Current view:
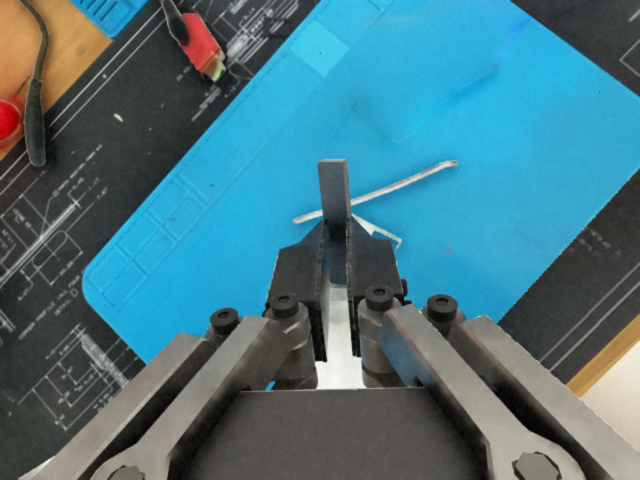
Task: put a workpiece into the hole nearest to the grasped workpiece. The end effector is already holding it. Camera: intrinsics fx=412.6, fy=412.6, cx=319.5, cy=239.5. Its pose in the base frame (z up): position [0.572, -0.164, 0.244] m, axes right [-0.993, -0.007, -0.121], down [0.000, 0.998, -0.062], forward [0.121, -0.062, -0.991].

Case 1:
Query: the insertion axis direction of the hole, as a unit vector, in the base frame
[0.00, 0.88, -0.48]
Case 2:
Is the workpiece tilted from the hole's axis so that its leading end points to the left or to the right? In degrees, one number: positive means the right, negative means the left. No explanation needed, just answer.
+3
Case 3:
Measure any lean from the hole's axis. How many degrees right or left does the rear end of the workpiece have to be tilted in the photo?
3° right.
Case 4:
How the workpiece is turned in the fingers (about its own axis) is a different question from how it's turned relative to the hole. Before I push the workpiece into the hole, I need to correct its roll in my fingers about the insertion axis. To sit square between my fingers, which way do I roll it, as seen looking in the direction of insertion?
Counterclockwise
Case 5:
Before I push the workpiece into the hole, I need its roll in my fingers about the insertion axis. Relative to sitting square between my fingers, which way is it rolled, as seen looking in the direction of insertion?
Clockwise
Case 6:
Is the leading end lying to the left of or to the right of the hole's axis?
right
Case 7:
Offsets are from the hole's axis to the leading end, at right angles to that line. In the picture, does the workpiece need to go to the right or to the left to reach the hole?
It needs to go to the left.
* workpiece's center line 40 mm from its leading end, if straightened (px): [340, 185]
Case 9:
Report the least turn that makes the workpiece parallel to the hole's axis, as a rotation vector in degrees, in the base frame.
[1, -2, -3]
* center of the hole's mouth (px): [337, 294]
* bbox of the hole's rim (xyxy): [316, 288, 357, 301]
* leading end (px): [343, 282]
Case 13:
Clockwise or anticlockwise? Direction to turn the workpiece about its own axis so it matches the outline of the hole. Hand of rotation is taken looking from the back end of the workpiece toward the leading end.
anticlockwise
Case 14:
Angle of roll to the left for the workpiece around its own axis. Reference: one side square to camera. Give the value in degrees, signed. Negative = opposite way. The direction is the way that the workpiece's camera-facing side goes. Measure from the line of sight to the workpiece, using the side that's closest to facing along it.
+25
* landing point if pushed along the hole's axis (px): [343, 287]
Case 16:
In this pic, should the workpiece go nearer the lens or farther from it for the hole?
Nearer
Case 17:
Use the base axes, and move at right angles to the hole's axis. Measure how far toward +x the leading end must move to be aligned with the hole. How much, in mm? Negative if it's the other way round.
+2.1
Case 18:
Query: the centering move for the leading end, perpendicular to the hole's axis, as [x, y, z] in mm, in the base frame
[2.1, 2.4, 4.4]
